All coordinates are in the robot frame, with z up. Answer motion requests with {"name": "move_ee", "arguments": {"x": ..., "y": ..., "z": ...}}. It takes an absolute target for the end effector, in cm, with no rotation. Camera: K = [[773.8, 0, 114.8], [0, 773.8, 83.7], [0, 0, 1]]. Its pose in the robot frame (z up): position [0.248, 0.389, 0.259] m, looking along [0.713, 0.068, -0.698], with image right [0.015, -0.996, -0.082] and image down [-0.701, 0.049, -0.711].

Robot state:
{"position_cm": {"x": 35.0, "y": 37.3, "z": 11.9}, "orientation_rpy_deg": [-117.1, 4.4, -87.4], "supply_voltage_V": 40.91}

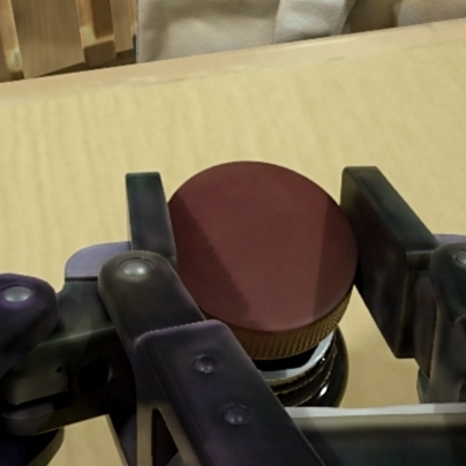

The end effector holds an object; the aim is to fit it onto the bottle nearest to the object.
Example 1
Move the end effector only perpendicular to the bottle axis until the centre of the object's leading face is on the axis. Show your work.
Now at {"x": 35.0, "y": 37.3, "z": 11.9}
Move by {"x": 0.5, "y": -0.4, "z": 0.0}
x: 35.0 + 0.5 = 35.5
y: 37.3 - 0.4 = 36.9
z: 11.9 + 0.0 = 11.9
Answer: {"name": "move_ee", "arguments": {"x": 35.5, "y": 36.9, "z": 11.9}}
